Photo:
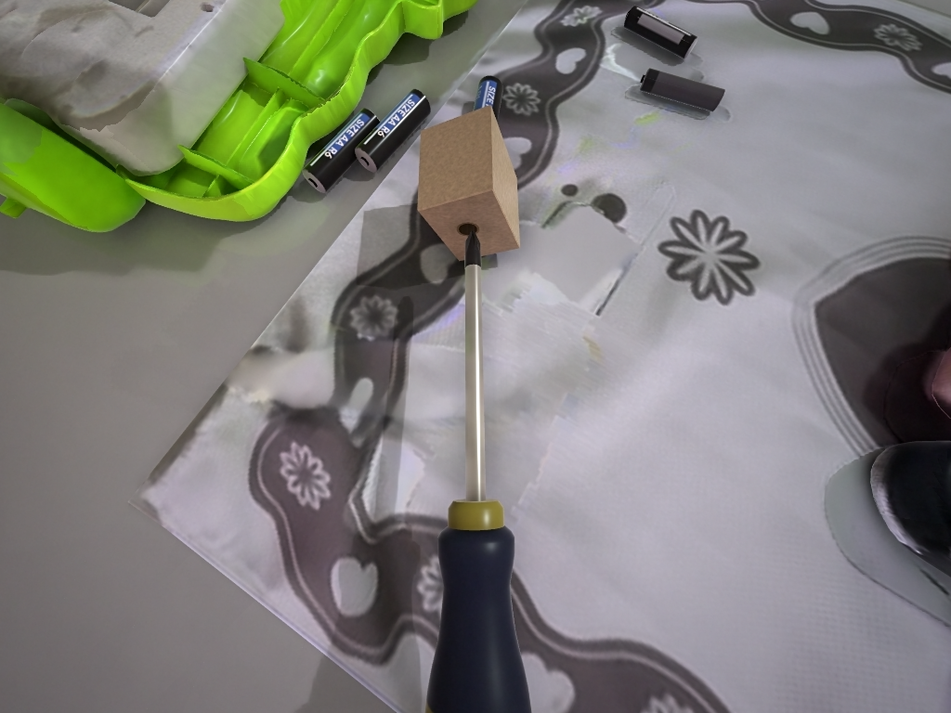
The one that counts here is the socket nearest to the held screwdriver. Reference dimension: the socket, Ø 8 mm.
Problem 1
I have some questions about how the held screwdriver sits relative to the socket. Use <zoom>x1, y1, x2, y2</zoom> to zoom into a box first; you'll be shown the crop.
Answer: <zoom>430, 170, 540, 280</zoom>
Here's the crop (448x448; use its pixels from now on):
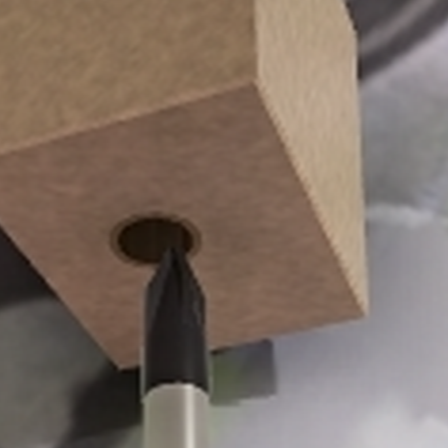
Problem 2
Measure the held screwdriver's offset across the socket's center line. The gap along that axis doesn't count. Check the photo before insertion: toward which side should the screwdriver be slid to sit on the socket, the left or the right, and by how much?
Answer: The left, 2 mm
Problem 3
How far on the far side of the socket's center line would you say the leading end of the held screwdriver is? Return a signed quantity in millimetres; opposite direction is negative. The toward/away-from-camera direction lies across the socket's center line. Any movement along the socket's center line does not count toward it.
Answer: -9
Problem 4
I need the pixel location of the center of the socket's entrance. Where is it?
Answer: [155, 241]
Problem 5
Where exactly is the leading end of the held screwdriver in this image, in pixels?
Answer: [174, 251]
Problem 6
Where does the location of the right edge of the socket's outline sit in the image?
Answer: [193, 241]
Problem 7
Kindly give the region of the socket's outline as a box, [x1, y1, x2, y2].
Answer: [117, 218, 192, 263]
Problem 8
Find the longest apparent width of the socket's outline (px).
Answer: 75 px
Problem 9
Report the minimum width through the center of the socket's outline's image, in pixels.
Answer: 46 px
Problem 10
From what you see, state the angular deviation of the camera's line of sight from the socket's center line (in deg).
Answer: 55°
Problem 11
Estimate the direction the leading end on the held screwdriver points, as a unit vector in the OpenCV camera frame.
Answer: [-0.01, -0.95, 0.31]
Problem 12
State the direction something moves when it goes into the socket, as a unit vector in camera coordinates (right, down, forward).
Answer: [-0.01, -0.97, 0.26]
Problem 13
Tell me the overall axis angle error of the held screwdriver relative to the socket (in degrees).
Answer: 3°
